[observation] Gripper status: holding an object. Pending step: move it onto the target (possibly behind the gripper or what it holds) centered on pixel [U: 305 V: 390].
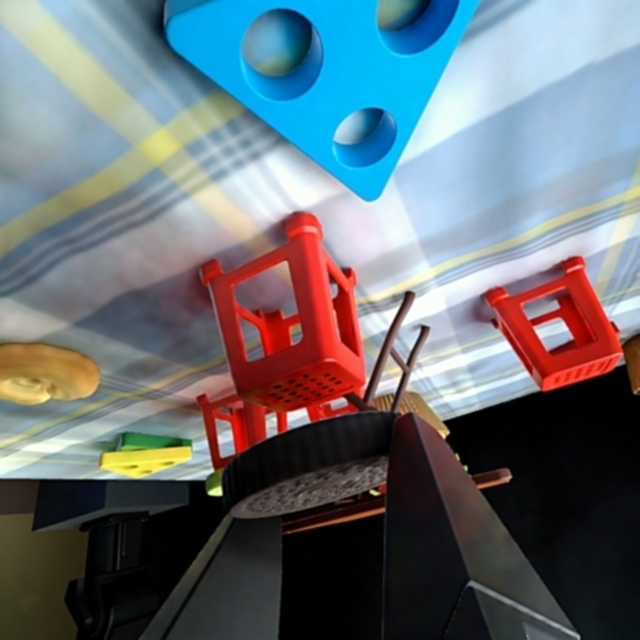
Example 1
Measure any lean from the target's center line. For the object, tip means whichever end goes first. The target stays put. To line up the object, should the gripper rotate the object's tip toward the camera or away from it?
Rotate the tip 4° toward the camera.

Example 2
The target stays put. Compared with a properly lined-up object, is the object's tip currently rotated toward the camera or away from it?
The tip is rotated 4° away from the camera.

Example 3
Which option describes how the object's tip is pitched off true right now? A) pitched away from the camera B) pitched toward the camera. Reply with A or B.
A

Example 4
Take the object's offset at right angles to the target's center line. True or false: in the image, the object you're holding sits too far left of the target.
False

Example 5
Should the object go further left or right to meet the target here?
left

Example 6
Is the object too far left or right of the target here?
right

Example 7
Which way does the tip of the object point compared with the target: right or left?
Left

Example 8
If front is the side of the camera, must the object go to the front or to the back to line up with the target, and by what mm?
To the back, 6.0 mm.
